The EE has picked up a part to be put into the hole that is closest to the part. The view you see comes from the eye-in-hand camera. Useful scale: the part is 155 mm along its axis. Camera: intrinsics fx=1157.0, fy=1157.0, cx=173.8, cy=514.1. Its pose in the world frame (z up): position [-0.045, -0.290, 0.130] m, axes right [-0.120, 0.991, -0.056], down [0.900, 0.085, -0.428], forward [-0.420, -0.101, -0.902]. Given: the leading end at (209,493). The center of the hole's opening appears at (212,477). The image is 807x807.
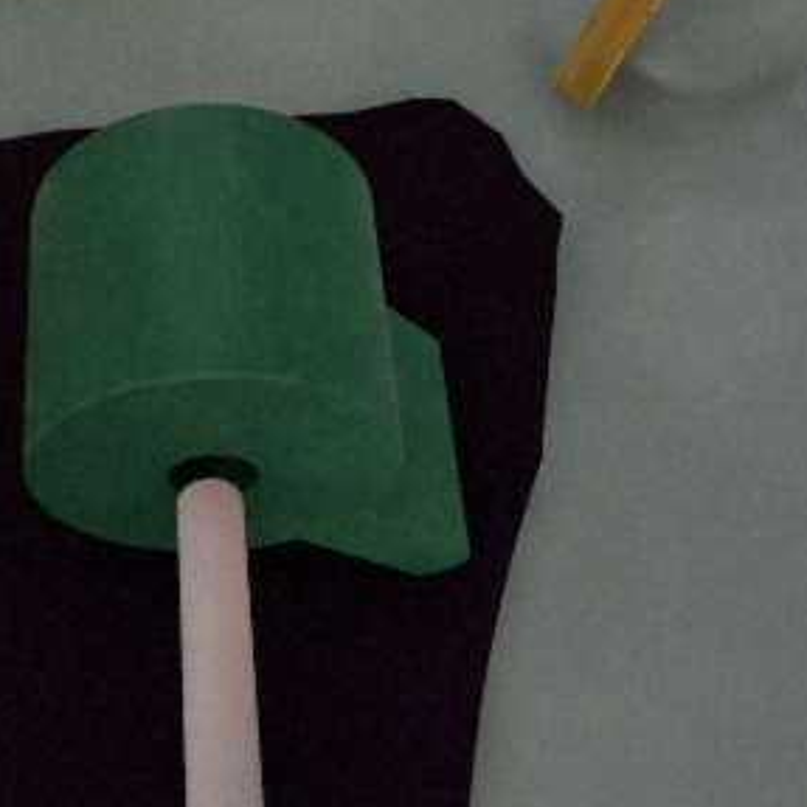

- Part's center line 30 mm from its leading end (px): (219,704)
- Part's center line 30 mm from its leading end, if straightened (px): (219,715)
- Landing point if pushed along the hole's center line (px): (209,478)

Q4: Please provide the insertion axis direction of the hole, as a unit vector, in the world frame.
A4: [-0.99, -0.15, 0.00]

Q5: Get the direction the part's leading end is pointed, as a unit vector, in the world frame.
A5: [-0.98, -0.15, -0.12]

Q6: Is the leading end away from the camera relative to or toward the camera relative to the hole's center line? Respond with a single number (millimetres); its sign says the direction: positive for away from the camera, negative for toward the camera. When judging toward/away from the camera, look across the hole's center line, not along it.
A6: +0.1

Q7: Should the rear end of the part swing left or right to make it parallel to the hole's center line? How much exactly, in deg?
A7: 0°

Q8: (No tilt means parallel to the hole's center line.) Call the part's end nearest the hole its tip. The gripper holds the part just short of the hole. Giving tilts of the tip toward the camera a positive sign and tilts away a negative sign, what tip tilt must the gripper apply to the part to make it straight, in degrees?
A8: +7°
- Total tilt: 7°
